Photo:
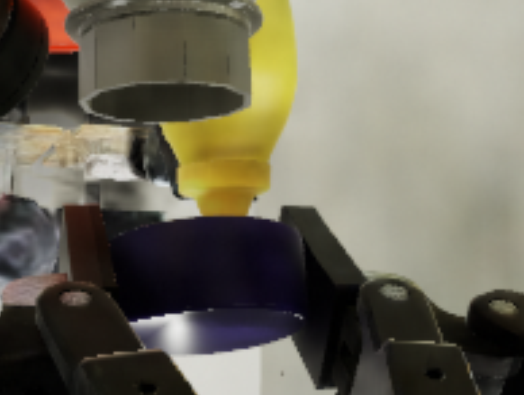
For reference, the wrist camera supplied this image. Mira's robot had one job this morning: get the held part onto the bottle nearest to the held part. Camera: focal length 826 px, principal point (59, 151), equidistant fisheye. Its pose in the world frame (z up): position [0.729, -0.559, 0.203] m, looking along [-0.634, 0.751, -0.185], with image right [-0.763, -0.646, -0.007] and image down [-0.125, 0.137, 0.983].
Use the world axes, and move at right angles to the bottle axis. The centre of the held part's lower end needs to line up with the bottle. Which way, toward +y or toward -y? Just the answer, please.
+y

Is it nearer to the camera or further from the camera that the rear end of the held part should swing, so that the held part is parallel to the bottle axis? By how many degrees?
further, 15.0°

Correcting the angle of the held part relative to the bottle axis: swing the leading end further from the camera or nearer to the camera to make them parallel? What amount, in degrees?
nearer, 15.0°

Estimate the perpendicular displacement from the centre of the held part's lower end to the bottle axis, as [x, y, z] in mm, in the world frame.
[3.8, 4.5, 0.0]

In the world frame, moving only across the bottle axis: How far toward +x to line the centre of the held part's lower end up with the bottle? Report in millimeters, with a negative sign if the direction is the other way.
3.8

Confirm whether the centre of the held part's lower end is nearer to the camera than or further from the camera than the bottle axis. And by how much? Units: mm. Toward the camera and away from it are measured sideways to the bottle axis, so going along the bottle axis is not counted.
Unclear from this view: somewhere between 3.0 mm nearer and 7.0 mm further. I'd look again from closer, or from another side.

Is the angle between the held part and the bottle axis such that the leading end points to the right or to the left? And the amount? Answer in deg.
left, 2.8°

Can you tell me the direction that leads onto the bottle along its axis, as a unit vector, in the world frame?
[0.00, 0.00, -1.00]

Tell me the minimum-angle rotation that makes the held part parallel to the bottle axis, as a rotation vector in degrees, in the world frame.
[-12, -9, 0]
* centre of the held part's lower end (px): (198, 250)
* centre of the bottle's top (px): (166, 104)
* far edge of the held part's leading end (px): (198, 280)
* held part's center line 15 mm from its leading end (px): (202, 325)
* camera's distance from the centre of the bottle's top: 16.7 cm

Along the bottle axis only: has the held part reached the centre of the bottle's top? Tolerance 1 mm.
no
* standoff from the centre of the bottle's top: 29.4 mm
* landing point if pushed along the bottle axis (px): (195, 103)
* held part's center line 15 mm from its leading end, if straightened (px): (198, 327)
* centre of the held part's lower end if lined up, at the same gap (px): (168, 251)
